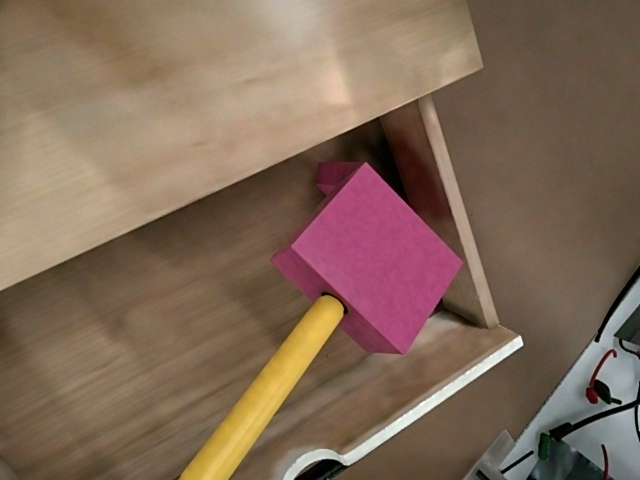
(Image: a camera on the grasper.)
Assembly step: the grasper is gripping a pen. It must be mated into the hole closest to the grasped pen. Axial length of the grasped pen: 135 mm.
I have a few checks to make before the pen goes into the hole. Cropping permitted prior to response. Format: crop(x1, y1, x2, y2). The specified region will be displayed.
crop(240, 280, 390, 430)
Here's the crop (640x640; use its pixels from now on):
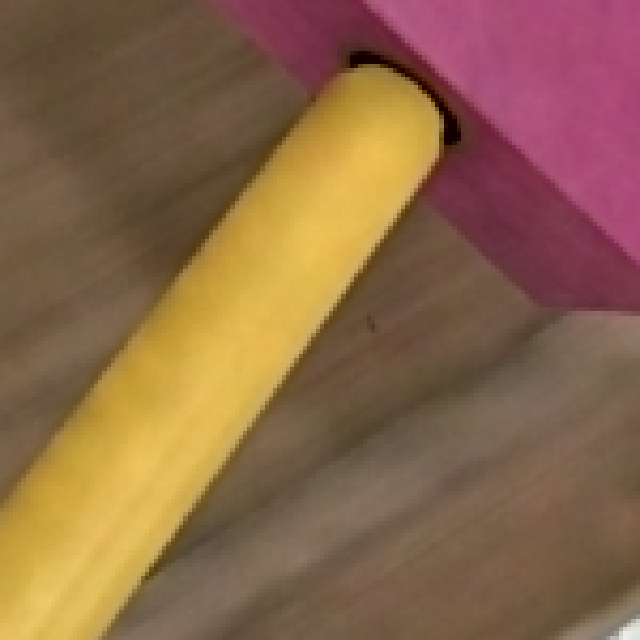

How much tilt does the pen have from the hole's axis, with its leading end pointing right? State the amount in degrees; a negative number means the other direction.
-1

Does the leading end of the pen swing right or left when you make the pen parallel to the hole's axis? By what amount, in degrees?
1° right

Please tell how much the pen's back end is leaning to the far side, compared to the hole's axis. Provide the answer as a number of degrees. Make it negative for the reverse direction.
-8
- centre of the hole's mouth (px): [404, 98]
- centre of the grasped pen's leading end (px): [398, 100]
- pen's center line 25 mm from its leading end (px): [272, 273]
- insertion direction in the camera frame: [0.59, -0.69, 0.41]
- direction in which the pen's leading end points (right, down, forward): [0.55, -0.65, 0.53]
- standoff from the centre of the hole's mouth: 1 mm
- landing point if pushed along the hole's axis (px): [404, 92]
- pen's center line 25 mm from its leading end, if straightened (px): [262, 277]
